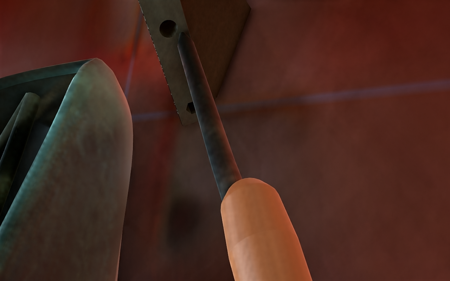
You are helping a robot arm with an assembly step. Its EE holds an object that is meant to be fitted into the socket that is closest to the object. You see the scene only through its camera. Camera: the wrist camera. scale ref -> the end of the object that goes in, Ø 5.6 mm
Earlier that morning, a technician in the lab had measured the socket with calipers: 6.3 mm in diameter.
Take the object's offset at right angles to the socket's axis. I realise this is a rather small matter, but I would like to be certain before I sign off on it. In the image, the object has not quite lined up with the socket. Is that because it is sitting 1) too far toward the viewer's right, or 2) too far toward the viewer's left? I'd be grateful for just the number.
1

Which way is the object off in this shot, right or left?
It's off to the right.

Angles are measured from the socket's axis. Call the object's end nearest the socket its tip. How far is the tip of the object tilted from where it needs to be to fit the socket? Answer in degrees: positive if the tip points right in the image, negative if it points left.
+5°

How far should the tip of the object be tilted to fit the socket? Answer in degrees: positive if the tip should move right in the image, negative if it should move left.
-5°

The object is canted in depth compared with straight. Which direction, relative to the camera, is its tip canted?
Toward the camera

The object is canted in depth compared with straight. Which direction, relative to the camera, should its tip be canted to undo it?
Away from the camera

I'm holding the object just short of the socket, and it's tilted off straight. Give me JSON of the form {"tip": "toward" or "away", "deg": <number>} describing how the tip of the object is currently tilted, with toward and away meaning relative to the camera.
{"tip": "toward", "deg": 4}

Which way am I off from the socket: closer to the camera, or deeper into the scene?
Deeper into the scene.

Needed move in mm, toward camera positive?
3.5 mm
